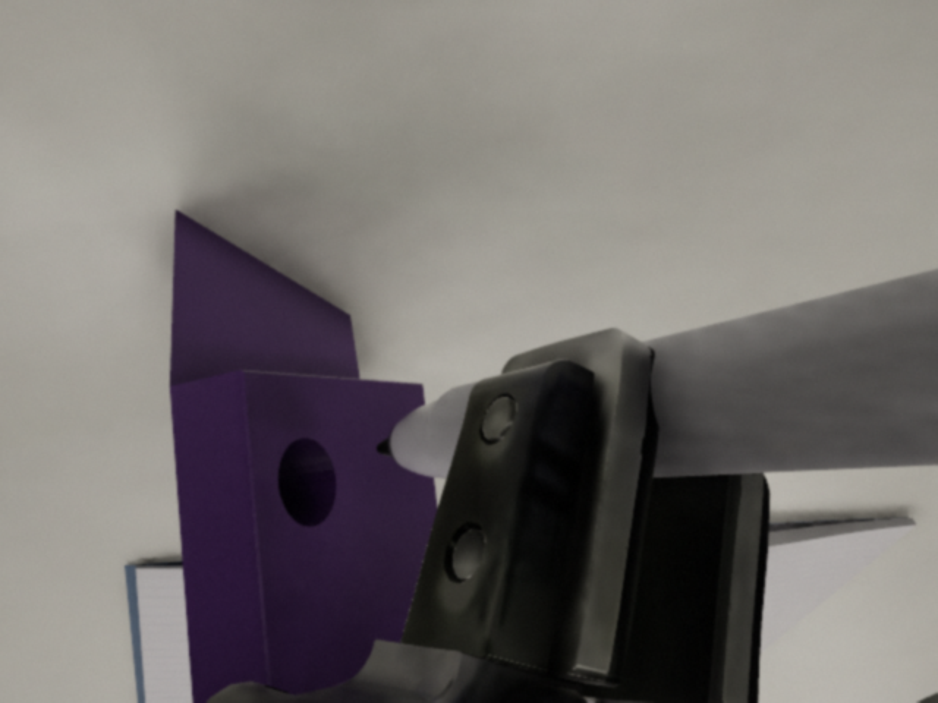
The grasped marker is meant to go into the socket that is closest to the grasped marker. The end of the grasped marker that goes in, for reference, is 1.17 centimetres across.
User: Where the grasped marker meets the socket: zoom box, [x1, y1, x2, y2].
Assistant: [210, 340, 520, 650]
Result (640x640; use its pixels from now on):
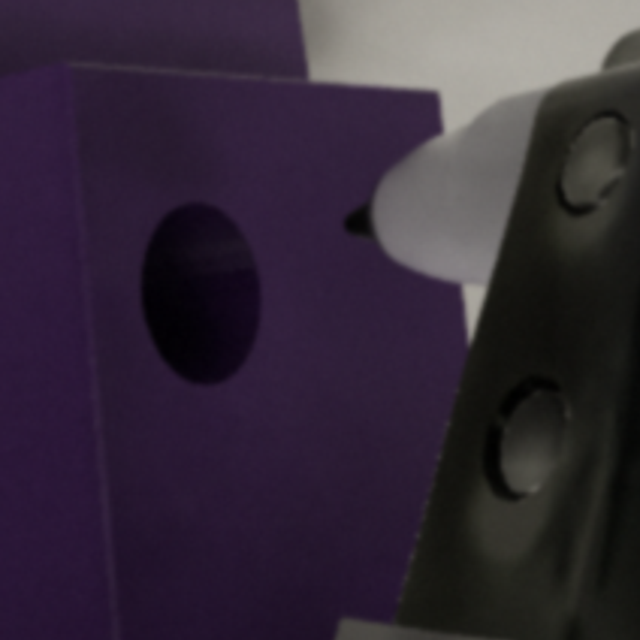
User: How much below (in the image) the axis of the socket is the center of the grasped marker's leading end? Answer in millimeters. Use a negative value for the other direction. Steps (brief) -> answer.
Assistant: Leading end at (358, 222), socket at (203, 292)
Gap along the axis ≈ 13.2 mm
Pushed straight in, it lands at (244, 240)
Its miss has a component of 45.5 px up in the image
Scale that way ≈ 10.91 px/mm
Offset = 45.5 / 10.91 = 4.2 mm
So: -4.2
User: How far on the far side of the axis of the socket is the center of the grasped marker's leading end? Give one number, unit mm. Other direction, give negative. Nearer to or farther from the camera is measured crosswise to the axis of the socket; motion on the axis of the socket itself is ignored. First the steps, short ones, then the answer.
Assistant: Leading end at (358, 222), socket at (203, 292)
Gap along the axis ≈ 13.2 mm
Pushed straight in, it lands at (244, 240)
Its miss has a component of 46.7 px farther from the camera
Scale that way ≈ 6.98 px/mm
Offset = 46.7 / 6.98 = 6.7 mm
So: 6.7
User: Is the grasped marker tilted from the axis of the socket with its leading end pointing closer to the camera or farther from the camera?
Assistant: farther
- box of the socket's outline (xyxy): [141, 202, 260, 384]
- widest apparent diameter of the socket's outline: 183 px
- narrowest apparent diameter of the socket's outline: 119 px
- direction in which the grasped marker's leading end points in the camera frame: [-0.58, 0.16, 0.80]
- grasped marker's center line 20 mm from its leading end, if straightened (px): (550, 191)
